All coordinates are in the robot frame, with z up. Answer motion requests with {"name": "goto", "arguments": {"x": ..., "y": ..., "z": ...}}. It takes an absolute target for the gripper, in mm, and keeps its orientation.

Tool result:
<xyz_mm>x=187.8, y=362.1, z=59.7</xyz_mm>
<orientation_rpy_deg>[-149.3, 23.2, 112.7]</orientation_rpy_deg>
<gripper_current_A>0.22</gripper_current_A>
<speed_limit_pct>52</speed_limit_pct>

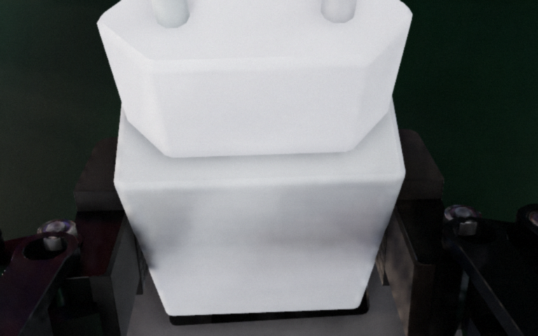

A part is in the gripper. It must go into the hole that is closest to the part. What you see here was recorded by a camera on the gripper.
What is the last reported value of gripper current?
0.22 A
